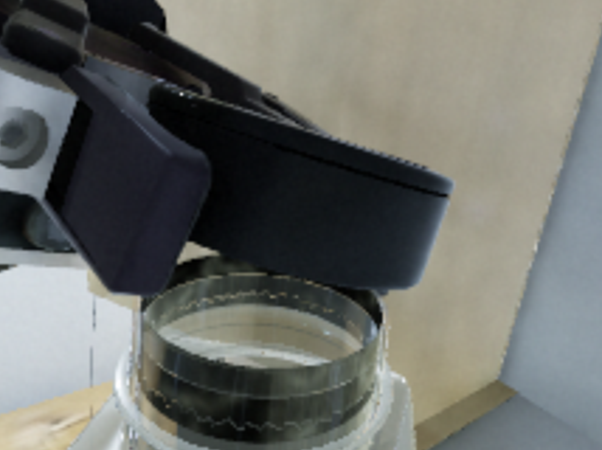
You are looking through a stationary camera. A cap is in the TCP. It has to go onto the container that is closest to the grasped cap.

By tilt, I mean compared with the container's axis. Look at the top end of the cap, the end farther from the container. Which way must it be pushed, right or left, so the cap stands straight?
Left

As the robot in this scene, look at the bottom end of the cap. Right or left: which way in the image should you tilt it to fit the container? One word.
right

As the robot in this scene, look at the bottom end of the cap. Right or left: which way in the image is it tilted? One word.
left

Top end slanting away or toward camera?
away

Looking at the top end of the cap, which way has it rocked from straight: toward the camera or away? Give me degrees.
Away from the camera, 10°

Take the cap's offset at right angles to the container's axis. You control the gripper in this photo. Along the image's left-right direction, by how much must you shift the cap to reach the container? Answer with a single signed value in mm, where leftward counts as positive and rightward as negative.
+1.4 mm

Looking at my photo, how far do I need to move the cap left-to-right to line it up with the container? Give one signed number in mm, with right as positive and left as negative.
-1.4 mm

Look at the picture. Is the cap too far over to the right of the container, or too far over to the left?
right
